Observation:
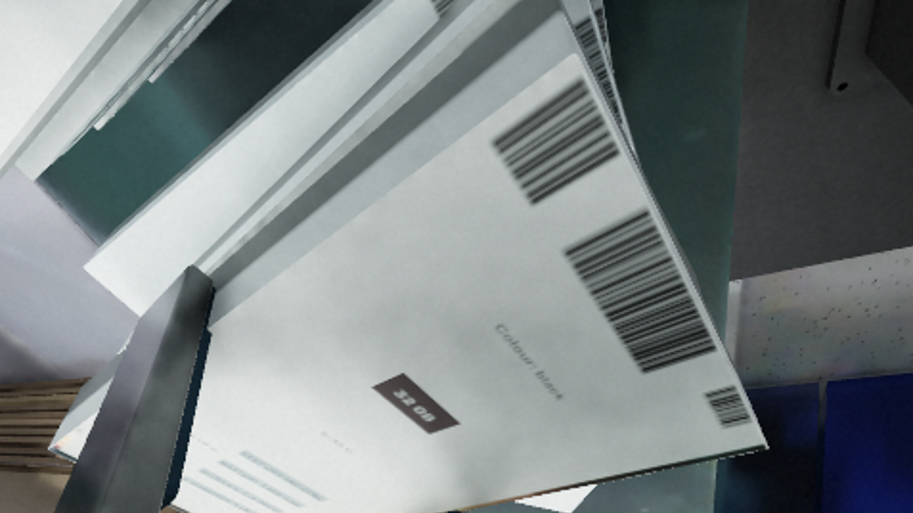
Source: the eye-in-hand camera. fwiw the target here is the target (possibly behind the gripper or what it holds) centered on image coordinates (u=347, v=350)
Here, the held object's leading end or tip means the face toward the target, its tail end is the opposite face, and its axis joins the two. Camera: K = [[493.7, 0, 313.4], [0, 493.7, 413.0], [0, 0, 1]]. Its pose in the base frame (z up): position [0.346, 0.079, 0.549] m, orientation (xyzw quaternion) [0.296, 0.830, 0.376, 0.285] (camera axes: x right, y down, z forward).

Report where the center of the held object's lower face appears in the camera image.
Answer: (341, 374)
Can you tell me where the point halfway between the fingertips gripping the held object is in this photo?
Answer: (326, 412)
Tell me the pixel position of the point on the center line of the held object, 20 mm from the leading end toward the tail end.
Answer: (330, 435)
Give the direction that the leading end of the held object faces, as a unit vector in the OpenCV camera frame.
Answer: [0.16, -0.81, 0.56]
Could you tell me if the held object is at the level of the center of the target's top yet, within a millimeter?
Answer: no
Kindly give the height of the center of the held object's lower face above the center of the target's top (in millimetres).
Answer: 12.7 mm
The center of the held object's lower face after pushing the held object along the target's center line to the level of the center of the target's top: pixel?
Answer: (350, 341)
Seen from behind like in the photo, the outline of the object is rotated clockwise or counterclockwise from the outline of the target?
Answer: clockwise
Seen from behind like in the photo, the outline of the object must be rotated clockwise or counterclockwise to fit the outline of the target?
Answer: counterclockwise
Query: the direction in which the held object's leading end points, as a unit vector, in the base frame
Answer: [0.06, -0.07, -1.00]
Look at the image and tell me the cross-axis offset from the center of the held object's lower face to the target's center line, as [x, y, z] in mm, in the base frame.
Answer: [3.6, 2.3, 0.0]
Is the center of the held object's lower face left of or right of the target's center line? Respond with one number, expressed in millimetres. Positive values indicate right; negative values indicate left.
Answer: 0.2
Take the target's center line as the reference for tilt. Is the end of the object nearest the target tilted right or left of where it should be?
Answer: left
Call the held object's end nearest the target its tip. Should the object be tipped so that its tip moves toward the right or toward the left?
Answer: Its tip should move toward the right.
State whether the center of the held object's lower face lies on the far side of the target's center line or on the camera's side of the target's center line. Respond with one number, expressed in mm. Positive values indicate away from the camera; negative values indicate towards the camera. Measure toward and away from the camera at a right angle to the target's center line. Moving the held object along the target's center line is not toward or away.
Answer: -4.2
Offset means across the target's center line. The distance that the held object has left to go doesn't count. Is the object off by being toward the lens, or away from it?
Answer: Toward the lens, 4.2 mm.
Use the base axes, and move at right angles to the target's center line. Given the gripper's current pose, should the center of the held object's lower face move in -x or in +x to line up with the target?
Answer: +x
